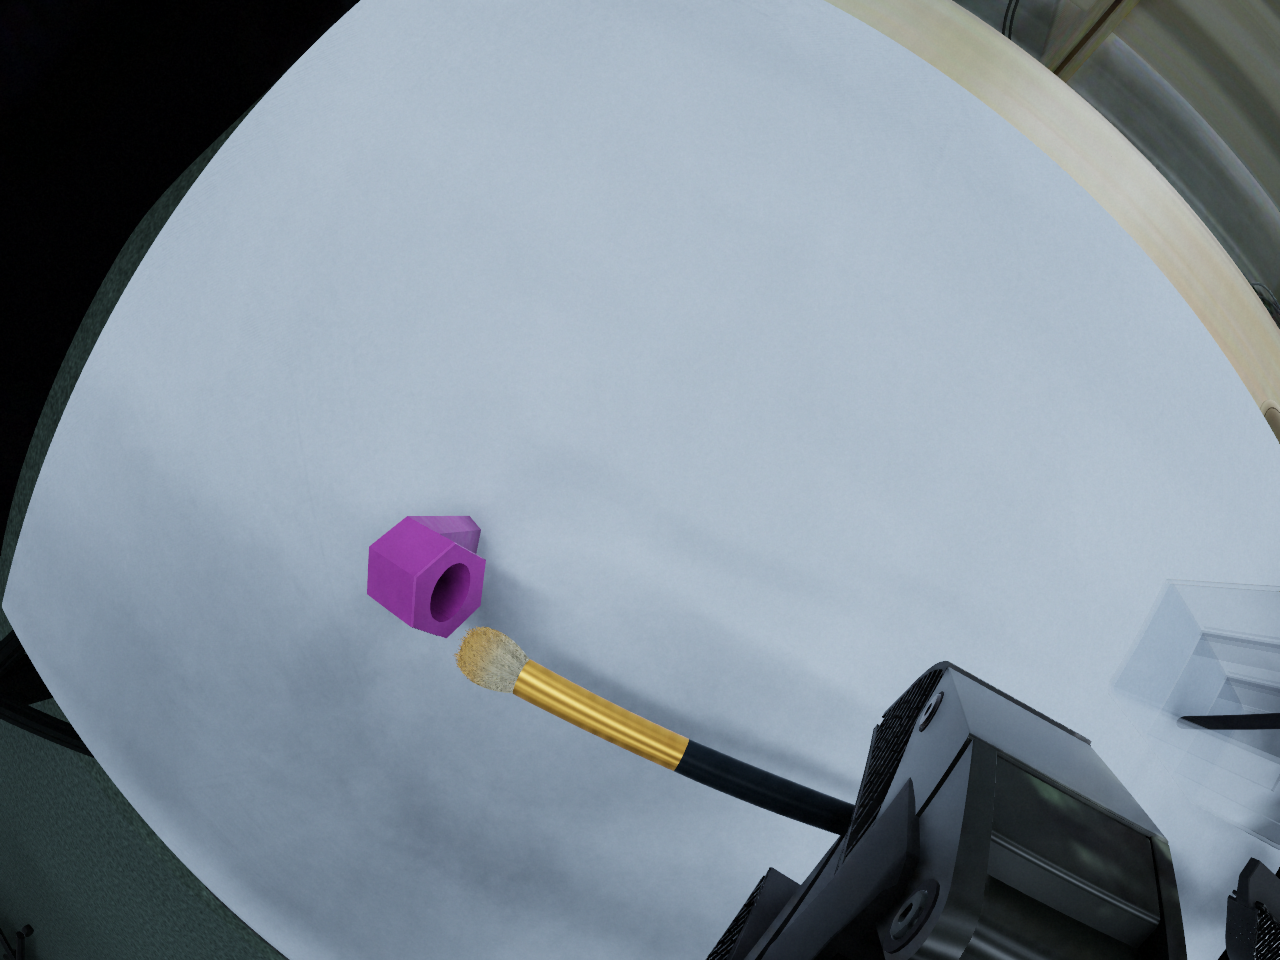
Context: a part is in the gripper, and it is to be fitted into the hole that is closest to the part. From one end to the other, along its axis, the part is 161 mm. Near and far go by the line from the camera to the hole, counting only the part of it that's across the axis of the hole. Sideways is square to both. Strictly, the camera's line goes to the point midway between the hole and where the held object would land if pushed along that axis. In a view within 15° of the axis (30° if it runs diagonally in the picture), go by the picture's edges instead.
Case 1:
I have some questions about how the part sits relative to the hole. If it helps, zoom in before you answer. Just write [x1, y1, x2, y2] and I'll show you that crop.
[400, 480, 670, 750]
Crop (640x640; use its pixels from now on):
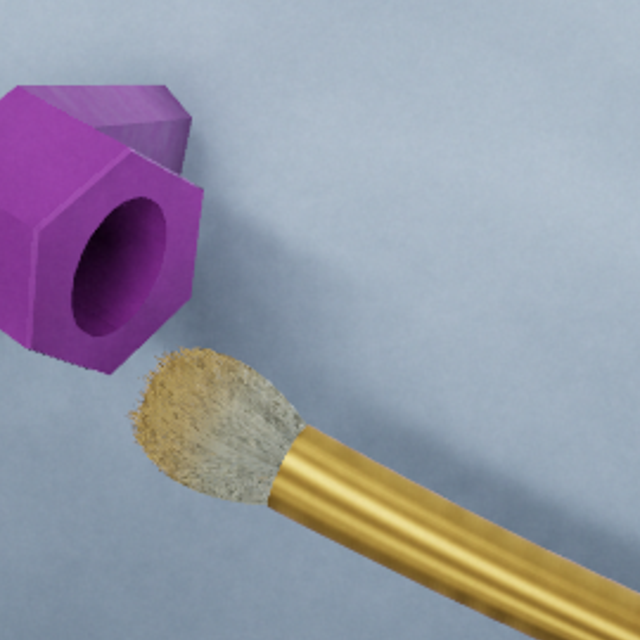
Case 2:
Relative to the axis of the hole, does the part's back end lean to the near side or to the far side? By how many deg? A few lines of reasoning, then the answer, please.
If it were straight, the part would be seen about 52° from end-on
It's seen about 71° from end-on
Its back end leans 71 - 52 = 19° to the far side, so its leading end points to the near side
=> 19° to the far side
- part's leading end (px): (142, 381)
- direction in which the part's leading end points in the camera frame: [-0.90, -0.40, 0.17]
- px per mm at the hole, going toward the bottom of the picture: 10.6
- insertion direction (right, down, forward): [-0.84, -0.28, 0.47]
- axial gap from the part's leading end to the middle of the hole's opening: 7.9 mm
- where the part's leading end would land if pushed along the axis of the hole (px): (87, 344)
